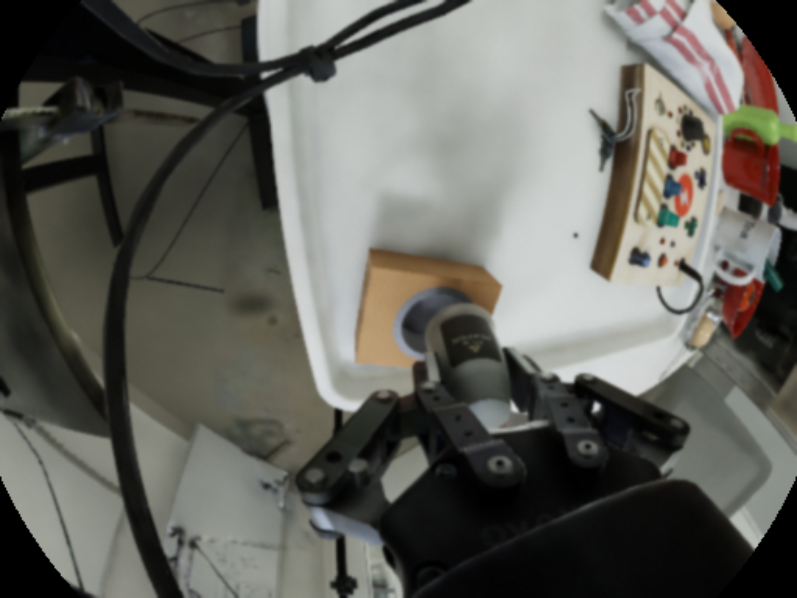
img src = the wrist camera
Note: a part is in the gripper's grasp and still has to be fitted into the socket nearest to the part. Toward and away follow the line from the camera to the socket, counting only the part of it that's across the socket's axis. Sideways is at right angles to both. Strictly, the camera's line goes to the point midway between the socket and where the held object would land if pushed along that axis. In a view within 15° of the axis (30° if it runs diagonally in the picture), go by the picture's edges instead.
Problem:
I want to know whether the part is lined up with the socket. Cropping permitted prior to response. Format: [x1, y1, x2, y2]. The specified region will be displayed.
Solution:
[330, 230, 560, 460]
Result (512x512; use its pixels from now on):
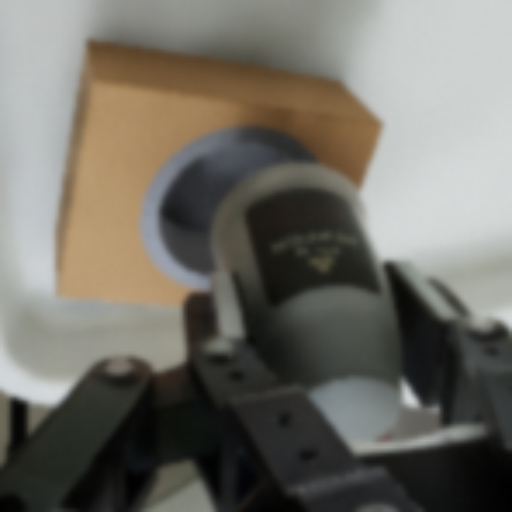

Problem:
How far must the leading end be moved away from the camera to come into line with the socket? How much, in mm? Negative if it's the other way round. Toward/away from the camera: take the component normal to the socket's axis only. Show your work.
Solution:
Leading end at (289, 231), socket at (236, 214)
Gap along the axis ≈ 9.9 mm
Pushed straight in, it lands at (279, 212)
Its miss has a component of 18.0 px farther from the camera
Scale that way ≈ 2.66 px/mm
Offset = 18.0 / 2.66 = 6.8 mm
Answer: -6.8

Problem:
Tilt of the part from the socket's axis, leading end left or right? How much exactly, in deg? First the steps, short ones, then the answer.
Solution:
Leading end at (289, 231)
50 mm back along its center line: (323, 354)
If it were straight, that would be at (351, 348)
The difference has a component of 27.9 px left
At about 4.27 px/mm, that's 27.9 / 4.27 = 6.5 mm
Its back end leans asin(6.5 / 50) = 7° that way, so its leading end points right
Answer: right, 7 degrees

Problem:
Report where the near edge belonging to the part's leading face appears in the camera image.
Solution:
(259, 168)

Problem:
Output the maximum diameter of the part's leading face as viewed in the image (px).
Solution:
158 px

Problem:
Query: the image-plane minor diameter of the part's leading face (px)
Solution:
127 px

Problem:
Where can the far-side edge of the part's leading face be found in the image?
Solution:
(313, 285)

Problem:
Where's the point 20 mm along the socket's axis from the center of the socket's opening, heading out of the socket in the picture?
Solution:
(253, 253)

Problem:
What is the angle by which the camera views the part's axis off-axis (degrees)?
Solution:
37 degrees

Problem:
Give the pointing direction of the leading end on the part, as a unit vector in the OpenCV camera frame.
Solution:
[0.00, -0.48, 0.88]
